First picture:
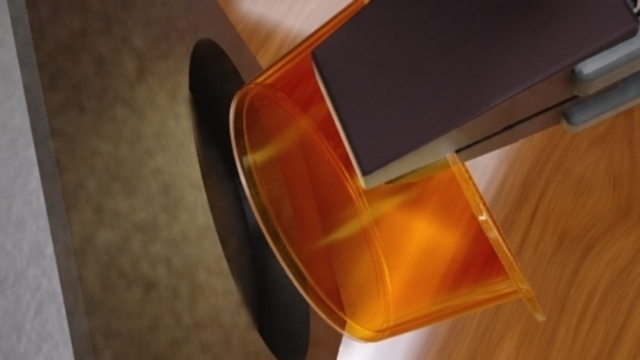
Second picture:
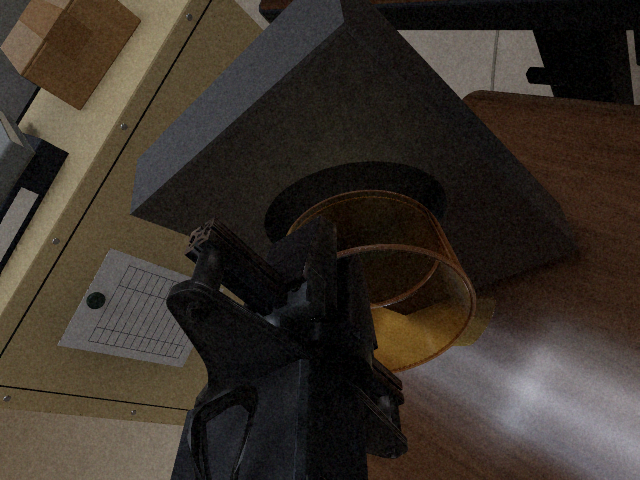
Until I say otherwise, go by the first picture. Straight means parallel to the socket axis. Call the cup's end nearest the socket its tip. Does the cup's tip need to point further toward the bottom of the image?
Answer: No
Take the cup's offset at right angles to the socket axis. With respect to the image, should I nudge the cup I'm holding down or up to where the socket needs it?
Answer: up
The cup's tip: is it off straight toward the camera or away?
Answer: Away, by 13°.
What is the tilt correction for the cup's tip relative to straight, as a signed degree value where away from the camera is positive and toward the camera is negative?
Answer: -13°
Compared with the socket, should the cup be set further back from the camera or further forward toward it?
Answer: Further forward
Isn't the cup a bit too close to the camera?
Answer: No
